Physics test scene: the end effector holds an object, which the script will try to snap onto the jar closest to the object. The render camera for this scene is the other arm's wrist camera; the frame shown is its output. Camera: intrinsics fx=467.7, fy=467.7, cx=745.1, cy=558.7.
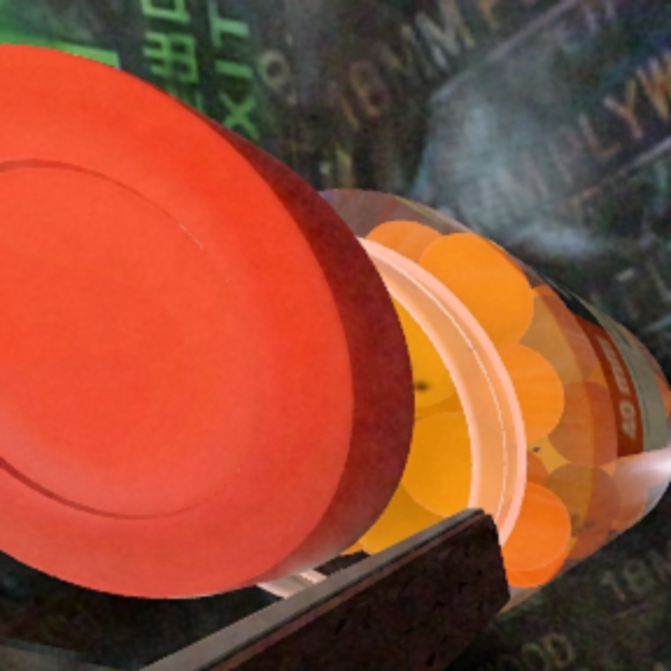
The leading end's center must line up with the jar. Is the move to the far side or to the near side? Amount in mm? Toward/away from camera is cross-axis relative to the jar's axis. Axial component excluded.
13.5 mm to the near side
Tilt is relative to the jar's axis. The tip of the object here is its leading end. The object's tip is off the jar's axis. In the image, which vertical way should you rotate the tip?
Up
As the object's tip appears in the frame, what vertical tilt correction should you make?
Tip tilted up
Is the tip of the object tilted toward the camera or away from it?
away
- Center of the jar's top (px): (299, 437)
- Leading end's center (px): (188, 369)
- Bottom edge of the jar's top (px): (338, 612)
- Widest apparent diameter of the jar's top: 430 px
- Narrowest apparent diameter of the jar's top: 323 px
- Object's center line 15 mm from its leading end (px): (121, 358)
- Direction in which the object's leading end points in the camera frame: [-0.01, -0.22, 0.98]
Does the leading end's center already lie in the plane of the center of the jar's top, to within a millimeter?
No
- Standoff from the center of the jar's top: 15.0 mm
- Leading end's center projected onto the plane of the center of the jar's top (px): (246, 374)
